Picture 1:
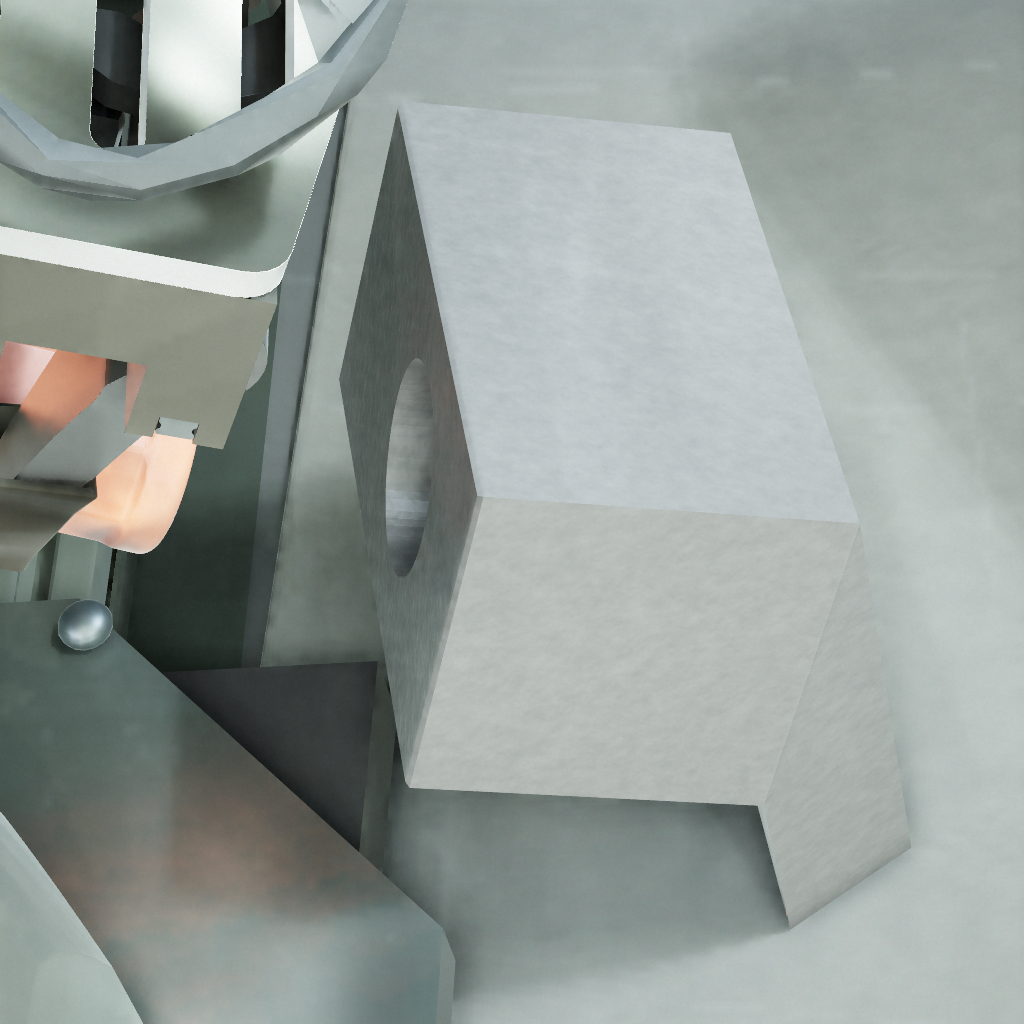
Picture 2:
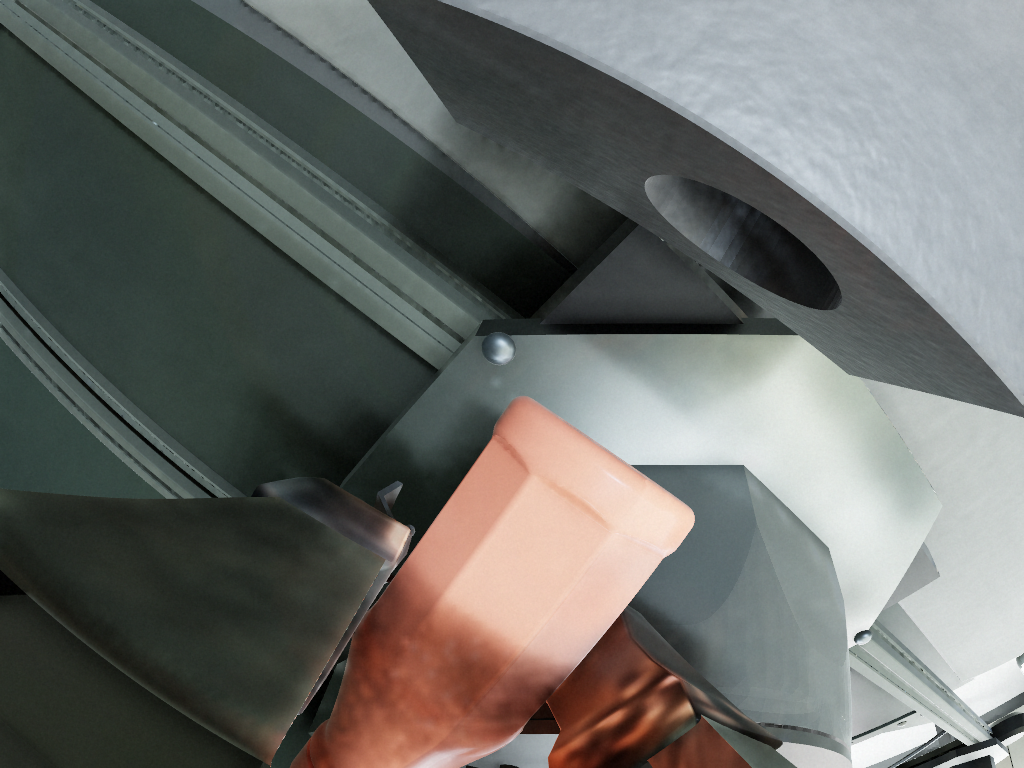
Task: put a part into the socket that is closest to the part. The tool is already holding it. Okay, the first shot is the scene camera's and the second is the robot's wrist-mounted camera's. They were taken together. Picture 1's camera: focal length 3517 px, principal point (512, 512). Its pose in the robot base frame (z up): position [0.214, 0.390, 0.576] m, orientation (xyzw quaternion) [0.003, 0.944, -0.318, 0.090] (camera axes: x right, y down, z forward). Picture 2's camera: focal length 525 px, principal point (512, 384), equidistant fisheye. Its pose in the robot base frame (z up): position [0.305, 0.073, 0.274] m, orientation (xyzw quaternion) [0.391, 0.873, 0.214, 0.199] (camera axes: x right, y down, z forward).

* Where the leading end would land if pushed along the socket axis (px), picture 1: (408, 467)
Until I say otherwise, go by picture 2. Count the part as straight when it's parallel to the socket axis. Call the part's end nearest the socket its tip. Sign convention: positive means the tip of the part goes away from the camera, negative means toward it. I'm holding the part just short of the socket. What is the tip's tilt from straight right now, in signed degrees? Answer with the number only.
10
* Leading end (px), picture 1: (173, 450)
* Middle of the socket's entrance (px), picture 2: (741, 245)
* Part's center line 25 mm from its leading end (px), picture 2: (502, 599)
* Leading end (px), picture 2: (610, 452)
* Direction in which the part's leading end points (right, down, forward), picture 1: [0.93, 0.21, 0.31]
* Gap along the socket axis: 32.2 mm
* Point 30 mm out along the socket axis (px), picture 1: (190, 452)
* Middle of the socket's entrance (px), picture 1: (408, 468)
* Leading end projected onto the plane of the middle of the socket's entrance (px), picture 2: (741, 245)
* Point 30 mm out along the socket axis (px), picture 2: (619, 438)
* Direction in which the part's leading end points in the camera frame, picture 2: [0.57, -0.82, -0.01]
